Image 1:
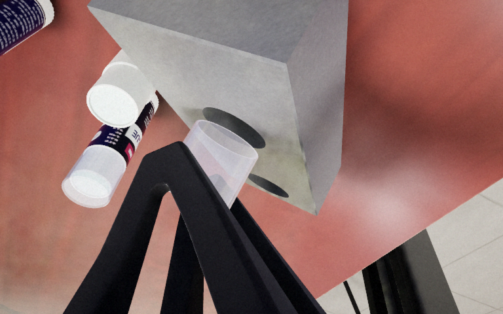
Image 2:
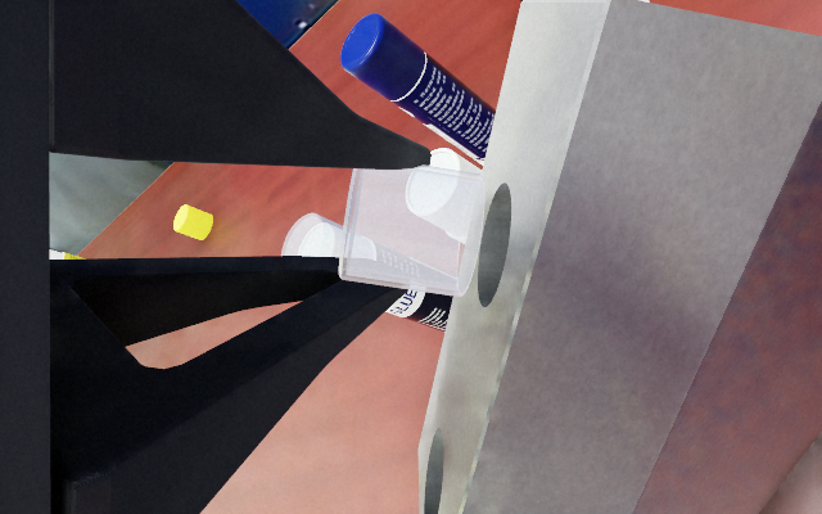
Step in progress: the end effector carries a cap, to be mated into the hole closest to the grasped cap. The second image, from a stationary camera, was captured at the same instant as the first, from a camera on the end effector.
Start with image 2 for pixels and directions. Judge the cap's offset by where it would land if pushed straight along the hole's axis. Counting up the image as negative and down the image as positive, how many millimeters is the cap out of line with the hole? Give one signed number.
-1.1 mm
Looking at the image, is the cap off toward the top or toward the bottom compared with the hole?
It's off toward the top of the image.
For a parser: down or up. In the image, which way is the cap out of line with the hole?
up
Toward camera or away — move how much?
1.2 mm away from the camera.
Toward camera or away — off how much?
1.2 mm toward the camera.
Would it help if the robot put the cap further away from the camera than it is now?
Yes
